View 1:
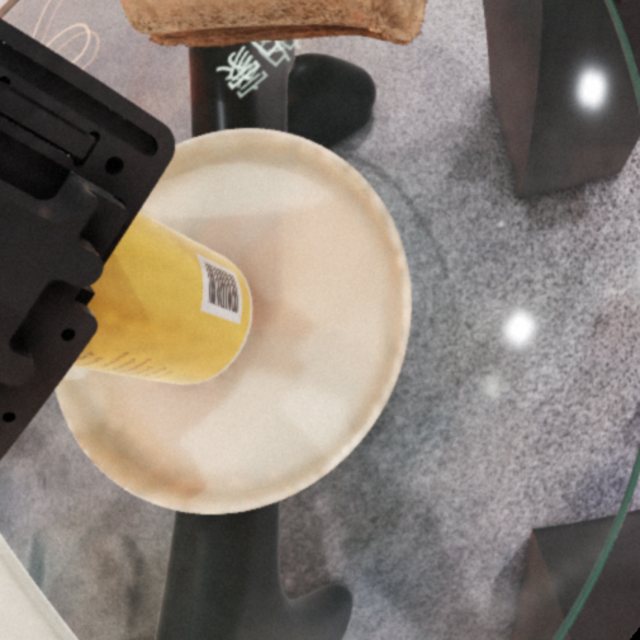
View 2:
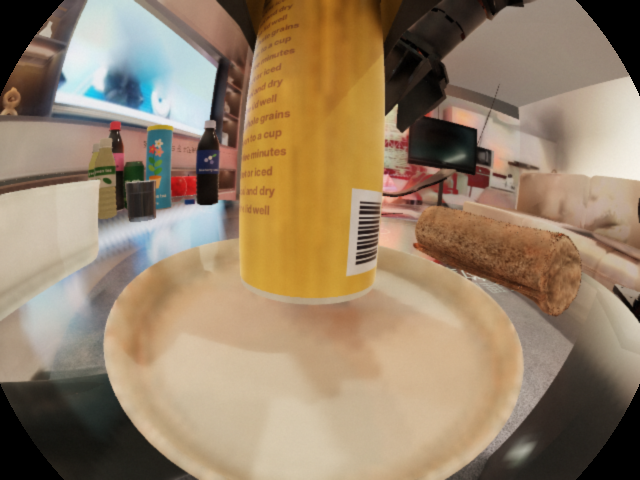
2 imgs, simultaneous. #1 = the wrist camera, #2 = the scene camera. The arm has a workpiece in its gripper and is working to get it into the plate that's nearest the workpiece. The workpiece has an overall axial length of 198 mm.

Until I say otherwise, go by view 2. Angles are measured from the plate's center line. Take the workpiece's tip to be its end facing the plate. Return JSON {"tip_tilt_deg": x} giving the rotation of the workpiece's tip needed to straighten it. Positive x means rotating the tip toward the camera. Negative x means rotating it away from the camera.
{"tip_tilt_deg": -5}
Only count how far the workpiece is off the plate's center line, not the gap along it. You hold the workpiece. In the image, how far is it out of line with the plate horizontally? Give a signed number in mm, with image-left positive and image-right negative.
+3 mm
